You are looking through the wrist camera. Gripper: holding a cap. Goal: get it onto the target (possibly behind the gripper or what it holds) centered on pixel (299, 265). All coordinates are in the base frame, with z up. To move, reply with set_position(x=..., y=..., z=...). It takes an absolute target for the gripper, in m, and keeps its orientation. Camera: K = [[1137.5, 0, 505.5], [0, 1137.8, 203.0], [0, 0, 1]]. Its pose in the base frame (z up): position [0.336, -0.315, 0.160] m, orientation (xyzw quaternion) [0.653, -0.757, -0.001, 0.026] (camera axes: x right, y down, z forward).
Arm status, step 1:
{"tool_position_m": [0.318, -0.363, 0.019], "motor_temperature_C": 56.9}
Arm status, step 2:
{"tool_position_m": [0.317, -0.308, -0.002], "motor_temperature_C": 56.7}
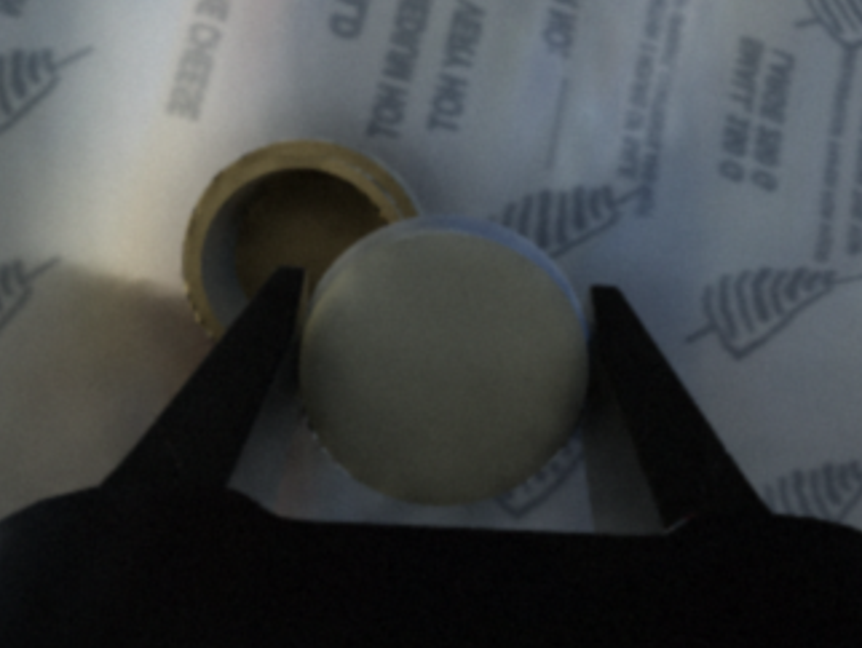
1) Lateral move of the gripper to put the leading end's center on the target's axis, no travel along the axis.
set_position(x=0.331, y=-0.288, z=-0.002)
